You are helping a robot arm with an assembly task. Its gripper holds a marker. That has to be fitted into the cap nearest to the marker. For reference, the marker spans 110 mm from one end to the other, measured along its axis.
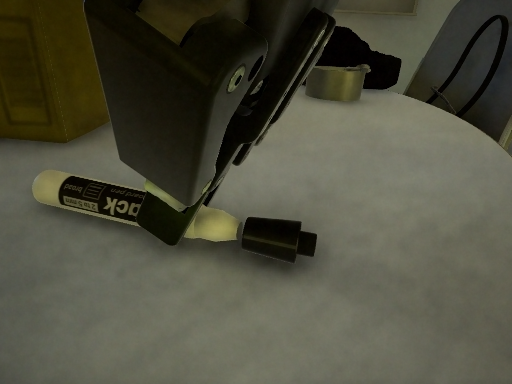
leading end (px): (239, 230)
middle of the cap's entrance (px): (246, 233)
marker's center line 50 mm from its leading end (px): (143, 208)
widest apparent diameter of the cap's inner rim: 33 px
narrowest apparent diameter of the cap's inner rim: 6 px
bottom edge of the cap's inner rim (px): (243, 249)
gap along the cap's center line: 3.4 mm
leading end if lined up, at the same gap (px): (239, 231)
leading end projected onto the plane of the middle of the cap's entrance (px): (247, 232)
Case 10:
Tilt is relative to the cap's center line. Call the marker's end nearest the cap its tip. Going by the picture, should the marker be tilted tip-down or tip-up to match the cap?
tip-up
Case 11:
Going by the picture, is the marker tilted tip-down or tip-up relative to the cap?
tip-down
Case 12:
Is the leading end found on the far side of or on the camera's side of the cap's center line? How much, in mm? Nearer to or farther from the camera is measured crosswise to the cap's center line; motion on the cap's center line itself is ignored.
Hard to tell from this view: somewhere between 7.0 mm to the camera's side and 4.0 mm to the far side. I'd look again from closer, or from another side.
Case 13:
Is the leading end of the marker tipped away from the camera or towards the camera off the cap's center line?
towards
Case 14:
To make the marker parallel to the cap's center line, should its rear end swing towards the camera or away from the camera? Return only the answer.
towards
